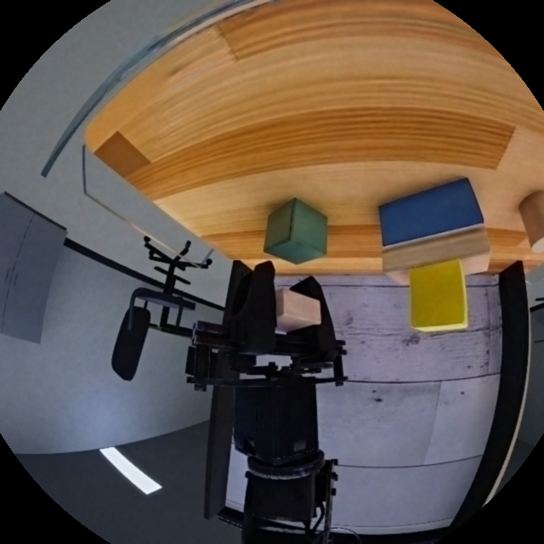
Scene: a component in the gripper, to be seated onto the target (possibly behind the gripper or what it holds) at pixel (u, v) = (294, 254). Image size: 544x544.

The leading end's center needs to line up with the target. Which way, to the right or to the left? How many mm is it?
Right, 2.9 mm
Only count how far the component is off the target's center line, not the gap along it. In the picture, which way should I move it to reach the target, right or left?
right
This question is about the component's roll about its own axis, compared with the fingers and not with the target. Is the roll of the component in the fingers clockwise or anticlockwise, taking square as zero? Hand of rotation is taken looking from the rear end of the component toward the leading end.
Clockwise
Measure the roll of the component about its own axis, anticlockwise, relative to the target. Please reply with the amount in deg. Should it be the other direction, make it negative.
-5.8
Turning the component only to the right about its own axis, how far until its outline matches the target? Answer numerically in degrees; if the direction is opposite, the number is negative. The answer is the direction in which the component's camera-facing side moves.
-5.8
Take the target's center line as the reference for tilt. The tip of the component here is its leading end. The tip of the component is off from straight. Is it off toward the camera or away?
away
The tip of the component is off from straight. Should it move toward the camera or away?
toward
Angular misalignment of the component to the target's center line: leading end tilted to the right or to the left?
Left
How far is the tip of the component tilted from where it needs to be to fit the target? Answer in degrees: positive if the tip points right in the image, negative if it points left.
-7.4°
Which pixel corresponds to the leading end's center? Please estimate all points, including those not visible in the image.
(284, 301)
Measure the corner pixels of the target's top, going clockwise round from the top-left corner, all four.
(261, 252), (290, 238), (327, 256), (296, 265)
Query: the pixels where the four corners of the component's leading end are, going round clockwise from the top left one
(248, 301), (283, 286), (320, 300), (285, 311)
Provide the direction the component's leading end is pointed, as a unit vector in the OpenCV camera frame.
[0.00, -0.89, 0.46]
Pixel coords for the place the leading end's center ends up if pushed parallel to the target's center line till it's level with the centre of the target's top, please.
(289, 253)
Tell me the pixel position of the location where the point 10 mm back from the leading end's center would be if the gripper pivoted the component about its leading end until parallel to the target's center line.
(282, 317)
